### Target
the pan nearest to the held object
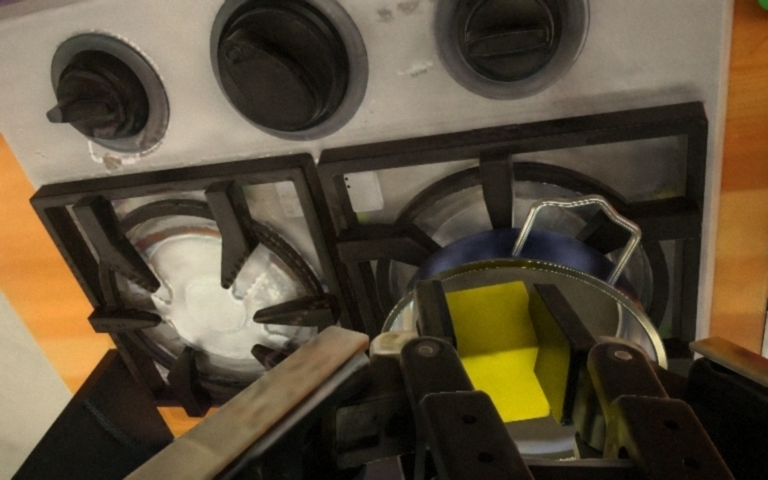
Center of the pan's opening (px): (515, 374)
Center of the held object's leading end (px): (480, 322)
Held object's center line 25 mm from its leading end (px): (493, 381)
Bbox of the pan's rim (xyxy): [387, 269, 655, 458]
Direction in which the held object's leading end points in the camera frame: [-0.01, -0.57, 0.82]
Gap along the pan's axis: 9.1 mm
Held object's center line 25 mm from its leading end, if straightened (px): (474, 380)
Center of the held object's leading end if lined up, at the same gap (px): (514, 394)
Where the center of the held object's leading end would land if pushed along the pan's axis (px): (482, 303)
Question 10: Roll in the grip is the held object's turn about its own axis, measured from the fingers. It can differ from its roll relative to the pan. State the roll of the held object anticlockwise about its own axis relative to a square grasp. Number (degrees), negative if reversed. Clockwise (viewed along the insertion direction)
14
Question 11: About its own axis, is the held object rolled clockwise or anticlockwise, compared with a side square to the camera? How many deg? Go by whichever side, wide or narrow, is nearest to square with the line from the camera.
Clockwise, 2°
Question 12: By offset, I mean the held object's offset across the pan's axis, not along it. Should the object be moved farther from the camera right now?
Yes
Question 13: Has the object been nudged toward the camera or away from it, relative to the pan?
Toward it
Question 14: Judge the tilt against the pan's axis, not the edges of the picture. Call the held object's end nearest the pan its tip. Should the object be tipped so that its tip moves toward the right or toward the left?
Its tip should move toward the right.
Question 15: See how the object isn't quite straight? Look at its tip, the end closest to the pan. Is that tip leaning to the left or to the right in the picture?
Left
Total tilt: 12°
